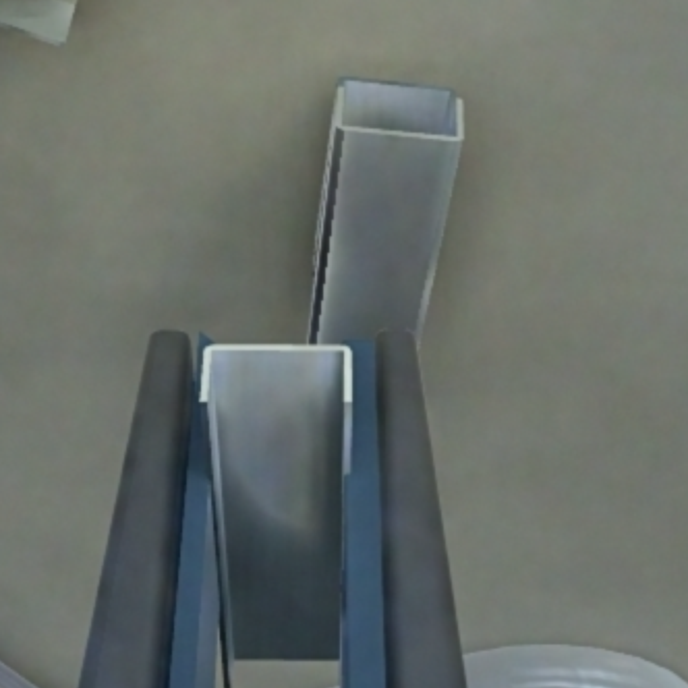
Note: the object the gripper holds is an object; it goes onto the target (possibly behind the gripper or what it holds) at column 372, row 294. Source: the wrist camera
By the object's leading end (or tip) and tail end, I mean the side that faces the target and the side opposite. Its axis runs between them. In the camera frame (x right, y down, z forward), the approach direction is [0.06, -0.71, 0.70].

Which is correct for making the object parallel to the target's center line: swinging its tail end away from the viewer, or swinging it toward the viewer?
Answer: Away

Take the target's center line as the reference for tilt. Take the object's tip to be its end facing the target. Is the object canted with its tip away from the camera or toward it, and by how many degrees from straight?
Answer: Tip away from the camera, 3.7°

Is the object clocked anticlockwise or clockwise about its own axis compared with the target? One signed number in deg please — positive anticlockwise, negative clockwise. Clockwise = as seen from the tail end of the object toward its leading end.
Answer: 4.7

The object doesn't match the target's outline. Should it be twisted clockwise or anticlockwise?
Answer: clockwise

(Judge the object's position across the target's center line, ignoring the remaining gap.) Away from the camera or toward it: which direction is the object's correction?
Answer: Toward the camera.

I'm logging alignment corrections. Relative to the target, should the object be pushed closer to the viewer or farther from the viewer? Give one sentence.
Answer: It should be pushed closer to the viewer.

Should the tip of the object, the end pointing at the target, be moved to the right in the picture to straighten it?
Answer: Yes
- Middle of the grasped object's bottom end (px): (282, 518)
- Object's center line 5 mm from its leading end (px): (281, 562)
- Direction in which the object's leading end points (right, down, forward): [0.00, -0.67, 0.74]

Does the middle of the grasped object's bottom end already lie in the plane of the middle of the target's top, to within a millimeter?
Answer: No
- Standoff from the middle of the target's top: 27.7 mm
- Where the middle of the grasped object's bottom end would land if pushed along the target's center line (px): (301, 298)
